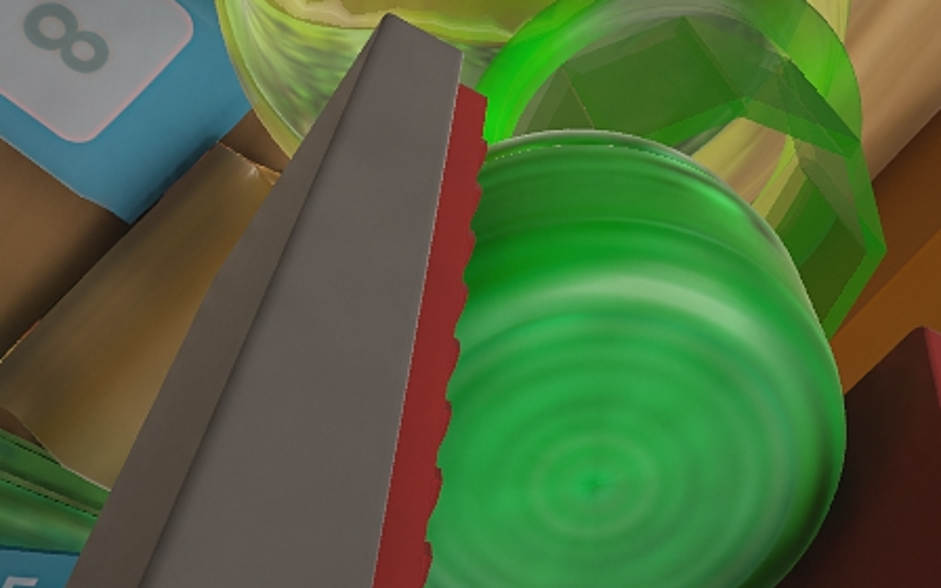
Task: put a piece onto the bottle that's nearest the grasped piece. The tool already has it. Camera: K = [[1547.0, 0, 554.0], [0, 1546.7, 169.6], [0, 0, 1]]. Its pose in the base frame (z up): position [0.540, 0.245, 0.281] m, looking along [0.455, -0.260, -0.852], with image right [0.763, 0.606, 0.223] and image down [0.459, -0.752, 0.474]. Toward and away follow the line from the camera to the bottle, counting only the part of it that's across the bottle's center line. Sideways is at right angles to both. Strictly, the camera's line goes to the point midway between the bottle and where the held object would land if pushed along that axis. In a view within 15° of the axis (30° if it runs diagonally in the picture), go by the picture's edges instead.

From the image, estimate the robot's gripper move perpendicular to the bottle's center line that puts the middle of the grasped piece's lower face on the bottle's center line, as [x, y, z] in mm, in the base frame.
[7.9, 8.0, 0.0]
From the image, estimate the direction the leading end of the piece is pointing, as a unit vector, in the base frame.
[0.15, 0.06, -0.99]
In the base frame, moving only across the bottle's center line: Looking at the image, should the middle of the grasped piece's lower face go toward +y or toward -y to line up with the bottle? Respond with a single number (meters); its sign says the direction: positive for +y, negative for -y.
0.0080
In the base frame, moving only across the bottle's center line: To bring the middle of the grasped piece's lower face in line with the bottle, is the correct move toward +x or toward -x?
+x
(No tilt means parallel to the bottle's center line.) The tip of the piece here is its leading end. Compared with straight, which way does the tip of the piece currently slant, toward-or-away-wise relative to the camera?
Away from the camera
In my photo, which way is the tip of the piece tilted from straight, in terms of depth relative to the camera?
Away from the camera
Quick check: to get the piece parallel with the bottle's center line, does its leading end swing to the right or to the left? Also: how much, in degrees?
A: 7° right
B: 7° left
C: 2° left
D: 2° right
B
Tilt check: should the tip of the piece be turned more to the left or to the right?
left
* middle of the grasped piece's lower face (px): (568, 322)
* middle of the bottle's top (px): (719, 260)
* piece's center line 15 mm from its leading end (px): (590, 462)
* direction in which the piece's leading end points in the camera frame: [-0.07, -0.44, 0.89]
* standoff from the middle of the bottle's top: 0.0030 m
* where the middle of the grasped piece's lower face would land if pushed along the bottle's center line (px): (558, 297)
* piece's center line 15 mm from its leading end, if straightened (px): (629, 468)
